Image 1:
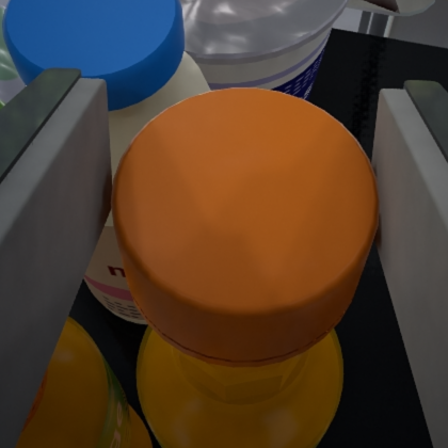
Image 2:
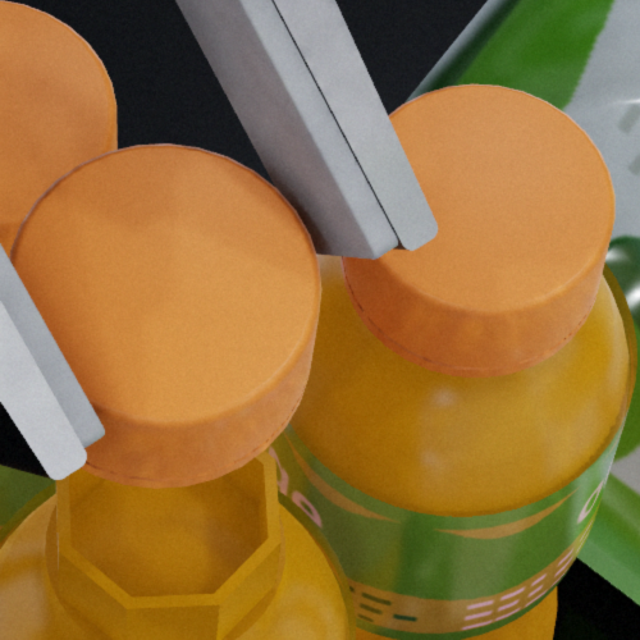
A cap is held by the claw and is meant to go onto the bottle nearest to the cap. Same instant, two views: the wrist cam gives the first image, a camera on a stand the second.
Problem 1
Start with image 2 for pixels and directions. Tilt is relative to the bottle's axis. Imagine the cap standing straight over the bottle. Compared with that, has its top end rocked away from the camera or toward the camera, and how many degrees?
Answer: Toward the camera, 3 degrees.

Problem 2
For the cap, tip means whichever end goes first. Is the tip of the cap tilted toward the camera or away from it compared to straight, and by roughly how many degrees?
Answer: Away from the camera, 3°

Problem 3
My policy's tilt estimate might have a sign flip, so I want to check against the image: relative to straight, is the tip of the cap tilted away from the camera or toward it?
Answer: The tip is tilted away from the camera.

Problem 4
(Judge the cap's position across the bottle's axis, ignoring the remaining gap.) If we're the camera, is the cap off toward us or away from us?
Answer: away from us

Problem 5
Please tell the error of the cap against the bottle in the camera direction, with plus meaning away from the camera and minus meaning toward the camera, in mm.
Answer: +2 mm

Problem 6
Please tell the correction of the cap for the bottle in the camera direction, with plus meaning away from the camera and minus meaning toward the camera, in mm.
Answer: -2 mm

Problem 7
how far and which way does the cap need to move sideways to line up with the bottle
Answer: 2 mm right

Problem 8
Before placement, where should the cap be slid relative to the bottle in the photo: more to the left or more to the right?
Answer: It should be slid more to the right.
